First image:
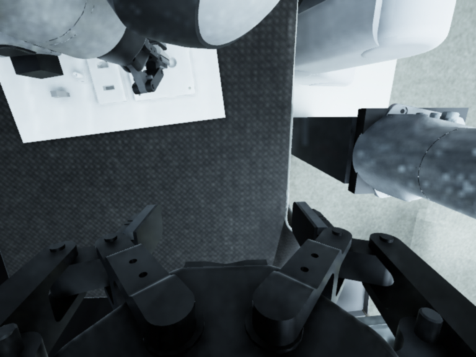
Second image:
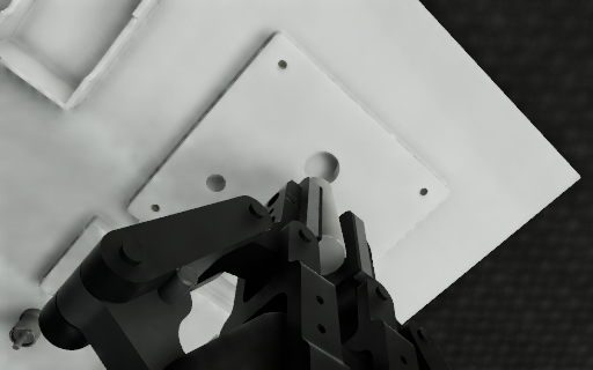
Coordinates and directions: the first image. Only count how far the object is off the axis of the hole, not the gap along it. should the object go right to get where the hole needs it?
yes
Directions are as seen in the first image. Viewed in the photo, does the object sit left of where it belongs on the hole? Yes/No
Yes
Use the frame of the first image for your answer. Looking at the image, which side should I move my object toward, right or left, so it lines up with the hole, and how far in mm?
Right, 5.8 mm
